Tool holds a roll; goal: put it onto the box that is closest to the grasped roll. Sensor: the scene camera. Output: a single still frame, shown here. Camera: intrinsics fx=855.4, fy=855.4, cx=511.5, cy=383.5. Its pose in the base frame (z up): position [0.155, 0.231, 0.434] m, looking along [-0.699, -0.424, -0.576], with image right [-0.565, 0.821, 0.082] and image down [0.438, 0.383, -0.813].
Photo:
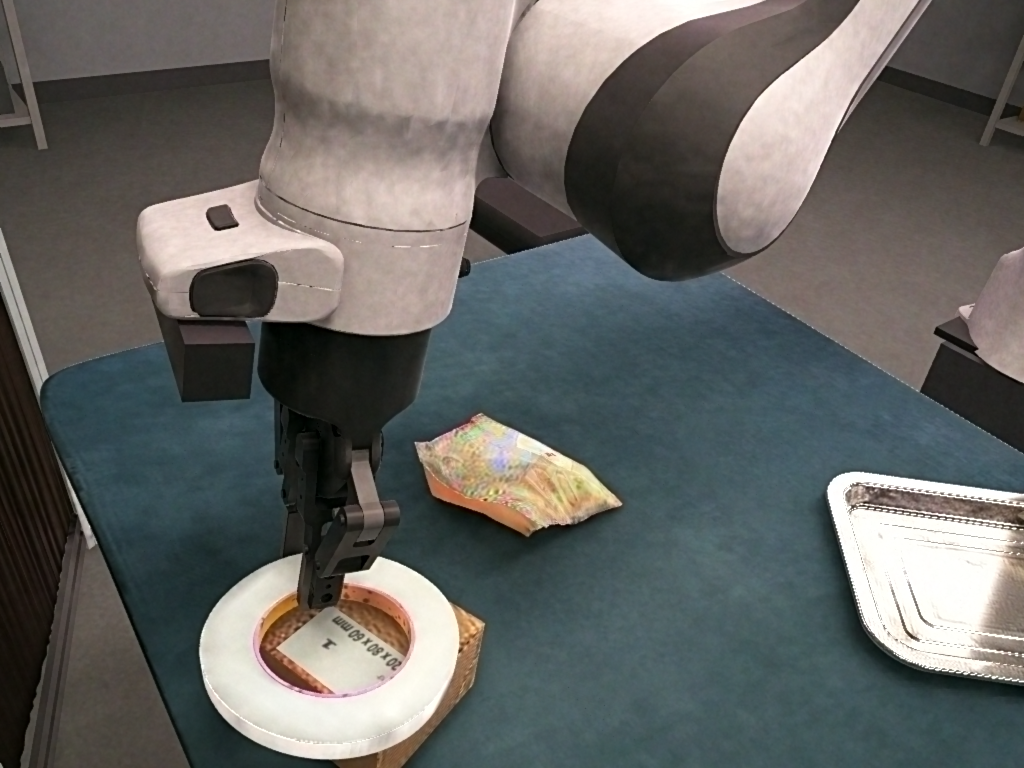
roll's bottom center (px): (336, 649)
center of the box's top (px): (354, 621)
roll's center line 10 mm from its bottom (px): (337, 635)
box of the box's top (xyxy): [218, 528, 486, 738]
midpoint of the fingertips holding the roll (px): (310, 572)
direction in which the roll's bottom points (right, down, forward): [-0.19, 0.85, 0.49]
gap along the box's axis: 11.8 mm
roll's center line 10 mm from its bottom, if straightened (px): (335, 636)
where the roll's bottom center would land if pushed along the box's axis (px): (336, 664)

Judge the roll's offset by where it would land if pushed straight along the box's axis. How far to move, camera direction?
26.3 mm away from the camera.

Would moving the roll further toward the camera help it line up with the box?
No

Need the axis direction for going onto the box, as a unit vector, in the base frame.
[0.00, 0.00, -1.00]

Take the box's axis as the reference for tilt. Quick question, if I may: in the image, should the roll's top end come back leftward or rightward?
It should come back 7° leftward.

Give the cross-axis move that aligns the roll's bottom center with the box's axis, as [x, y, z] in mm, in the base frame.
[-25.6, -11.9, 0.0]

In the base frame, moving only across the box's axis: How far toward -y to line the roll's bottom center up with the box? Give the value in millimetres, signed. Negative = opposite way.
11.9

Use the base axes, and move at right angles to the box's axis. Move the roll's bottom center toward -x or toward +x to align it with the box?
-x

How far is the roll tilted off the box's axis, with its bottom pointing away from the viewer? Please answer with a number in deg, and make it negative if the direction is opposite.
-4

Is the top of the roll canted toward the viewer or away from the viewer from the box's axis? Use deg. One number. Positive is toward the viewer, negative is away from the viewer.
-4
